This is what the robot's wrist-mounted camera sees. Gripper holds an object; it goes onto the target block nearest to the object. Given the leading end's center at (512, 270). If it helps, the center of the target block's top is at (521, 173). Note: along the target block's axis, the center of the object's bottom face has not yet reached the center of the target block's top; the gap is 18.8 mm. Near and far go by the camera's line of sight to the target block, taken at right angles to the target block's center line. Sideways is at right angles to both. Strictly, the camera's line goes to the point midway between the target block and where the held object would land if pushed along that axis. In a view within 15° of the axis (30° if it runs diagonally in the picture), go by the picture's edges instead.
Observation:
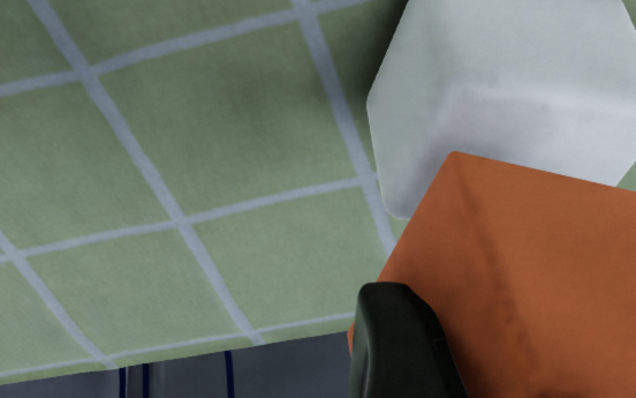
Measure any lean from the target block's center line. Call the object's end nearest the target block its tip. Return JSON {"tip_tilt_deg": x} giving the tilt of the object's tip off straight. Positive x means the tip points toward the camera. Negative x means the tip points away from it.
{"tip_tilt_deg": -9}

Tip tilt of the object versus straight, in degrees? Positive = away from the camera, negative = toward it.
+9°

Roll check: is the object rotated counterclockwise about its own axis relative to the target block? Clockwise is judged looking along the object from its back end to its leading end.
No

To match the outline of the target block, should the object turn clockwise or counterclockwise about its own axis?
Counterclockwise

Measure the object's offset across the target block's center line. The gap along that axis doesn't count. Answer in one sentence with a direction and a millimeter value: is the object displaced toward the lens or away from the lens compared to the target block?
It is displaced 4 mm toward the lens.

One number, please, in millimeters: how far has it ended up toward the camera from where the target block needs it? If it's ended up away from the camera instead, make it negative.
+4 mm

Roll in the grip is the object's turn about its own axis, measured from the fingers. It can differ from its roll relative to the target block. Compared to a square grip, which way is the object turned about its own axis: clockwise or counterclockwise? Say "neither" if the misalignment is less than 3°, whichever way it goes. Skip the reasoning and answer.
Clockwise

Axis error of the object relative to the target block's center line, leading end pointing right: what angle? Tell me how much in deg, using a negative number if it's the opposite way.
-5

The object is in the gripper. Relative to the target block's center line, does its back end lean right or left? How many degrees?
5° right

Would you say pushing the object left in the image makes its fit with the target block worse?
Yes

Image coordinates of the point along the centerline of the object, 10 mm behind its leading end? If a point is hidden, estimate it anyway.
(534, 328)

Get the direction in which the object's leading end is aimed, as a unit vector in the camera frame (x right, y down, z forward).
[-0.01, -0.61, 0.80]

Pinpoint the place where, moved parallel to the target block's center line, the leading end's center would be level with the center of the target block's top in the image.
(484, 163)
